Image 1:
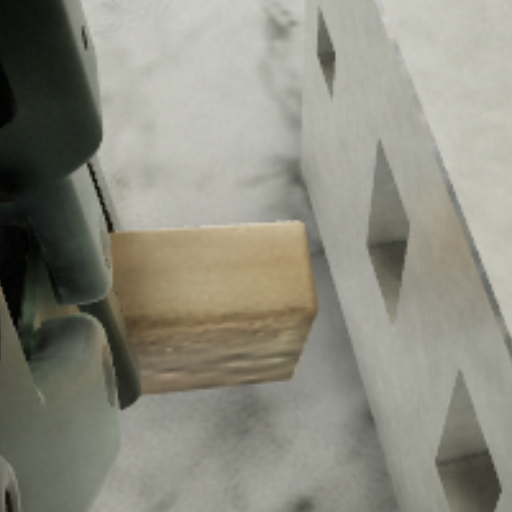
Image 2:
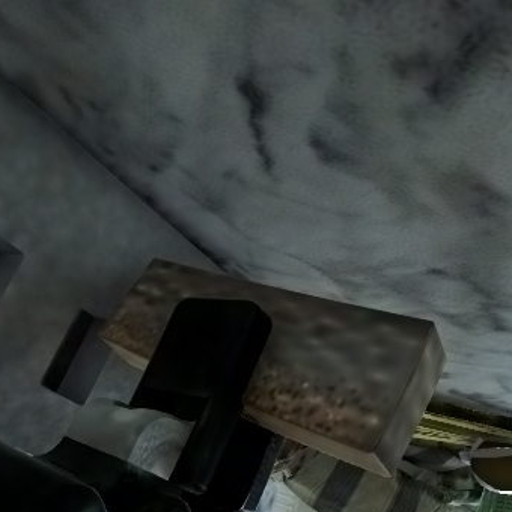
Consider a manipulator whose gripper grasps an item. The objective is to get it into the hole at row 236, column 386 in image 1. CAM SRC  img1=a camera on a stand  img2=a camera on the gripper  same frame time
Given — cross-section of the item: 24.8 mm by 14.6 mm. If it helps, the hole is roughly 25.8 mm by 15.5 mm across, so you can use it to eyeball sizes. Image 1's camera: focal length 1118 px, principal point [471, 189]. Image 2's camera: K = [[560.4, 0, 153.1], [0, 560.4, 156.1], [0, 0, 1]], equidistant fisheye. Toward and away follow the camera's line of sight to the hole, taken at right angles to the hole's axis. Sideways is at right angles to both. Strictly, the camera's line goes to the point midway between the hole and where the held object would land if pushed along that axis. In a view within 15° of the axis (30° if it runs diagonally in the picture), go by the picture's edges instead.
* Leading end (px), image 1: [299, 303]
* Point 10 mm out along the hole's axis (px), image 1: [315, 249]
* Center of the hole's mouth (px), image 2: [83, 353]
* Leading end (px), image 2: [140, 310]
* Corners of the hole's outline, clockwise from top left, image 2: [85, 296], [125, 324], [83, 407], [39, 384]
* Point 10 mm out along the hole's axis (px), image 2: [106, 360]
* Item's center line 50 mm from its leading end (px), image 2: [300, 367]
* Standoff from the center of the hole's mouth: 12 mm
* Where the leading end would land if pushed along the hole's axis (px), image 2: [113, 305]
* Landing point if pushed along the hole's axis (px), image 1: [375, 288]
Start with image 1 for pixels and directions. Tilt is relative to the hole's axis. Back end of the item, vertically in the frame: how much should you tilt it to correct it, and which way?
6°, down
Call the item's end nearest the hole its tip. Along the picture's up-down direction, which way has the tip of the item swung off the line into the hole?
Downward
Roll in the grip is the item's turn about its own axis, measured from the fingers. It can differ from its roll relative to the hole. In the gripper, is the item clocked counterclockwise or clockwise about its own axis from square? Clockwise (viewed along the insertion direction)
Clockwise
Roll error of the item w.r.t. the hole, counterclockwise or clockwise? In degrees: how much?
Clockwise, 8 degrees
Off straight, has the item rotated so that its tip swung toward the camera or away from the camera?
Away from the camera
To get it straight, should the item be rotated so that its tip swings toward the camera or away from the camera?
Toward the camera
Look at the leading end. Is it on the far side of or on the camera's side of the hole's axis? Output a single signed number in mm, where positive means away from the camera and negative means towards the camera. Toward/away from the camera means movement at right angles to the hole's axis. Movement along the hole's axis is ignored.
14
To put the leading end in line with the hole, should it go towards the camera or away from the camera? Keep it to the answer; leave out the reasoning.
Towards
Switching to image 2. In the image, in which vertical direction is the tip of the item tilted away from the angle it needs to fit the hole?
Up
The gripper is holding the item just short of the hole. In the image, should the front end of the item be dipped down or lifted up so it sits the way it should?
down
